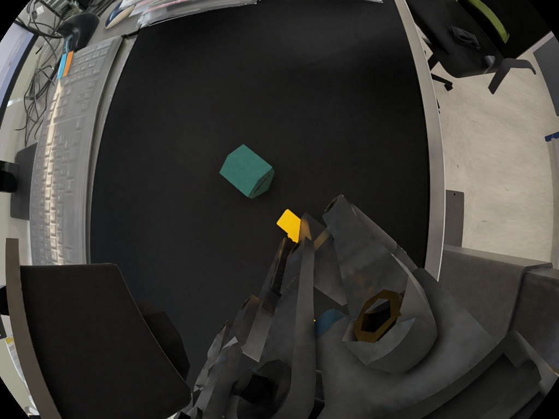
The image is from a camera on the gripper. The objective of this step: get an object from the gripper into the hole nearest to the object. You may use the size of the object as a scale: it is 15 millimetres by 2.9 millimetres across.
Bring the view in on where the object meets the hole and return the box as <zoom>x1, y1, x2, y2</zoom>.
<zoom>240, 150, 340, 250</zoom>
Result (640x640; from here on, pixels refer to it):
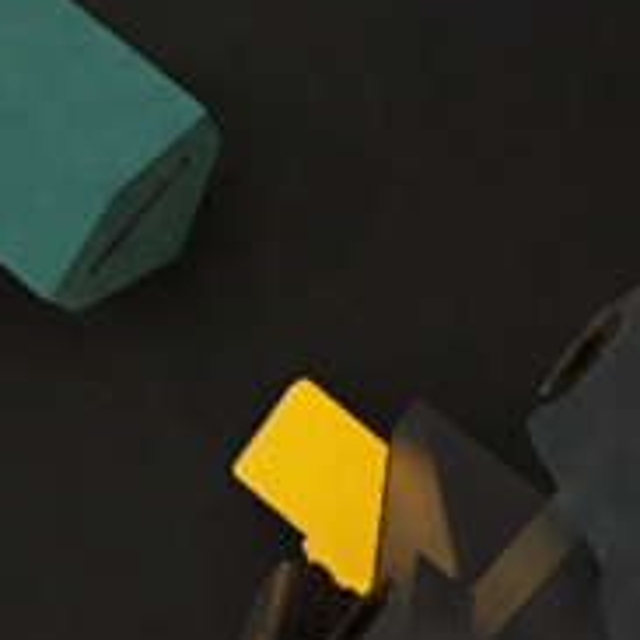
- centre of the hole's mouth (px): [138, 216]
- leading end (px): [264, 426]
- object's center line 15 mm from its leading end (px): [365, 510]
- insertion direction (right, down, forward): [-0.76, -0.64, 0.09]
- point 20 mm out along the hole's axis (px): [271, 328]
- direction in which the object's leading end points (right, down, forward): [-0.76, -0.64, 0.14]
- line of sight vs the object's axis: 83°
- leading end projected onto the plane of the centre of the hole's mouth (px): [92, 279]
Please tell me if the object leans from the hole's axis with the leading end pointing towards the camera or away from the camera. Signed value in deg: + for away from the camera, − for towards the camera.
3
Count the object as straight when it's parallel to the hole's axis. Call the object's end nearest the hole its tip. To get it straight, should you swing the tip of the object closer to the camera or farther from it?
closer
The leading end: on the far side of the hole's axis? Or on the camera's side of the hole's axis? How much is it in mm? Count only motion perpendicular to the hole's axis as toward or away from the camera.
far side, 3 mm
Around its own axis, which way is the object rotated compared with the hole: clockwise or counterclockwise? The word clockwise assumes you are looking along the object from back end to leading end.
counterclockwise
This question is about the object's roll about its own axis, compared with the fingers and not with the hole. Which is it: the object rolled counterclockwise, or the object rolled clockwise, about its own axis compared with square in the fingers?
counterclockwise
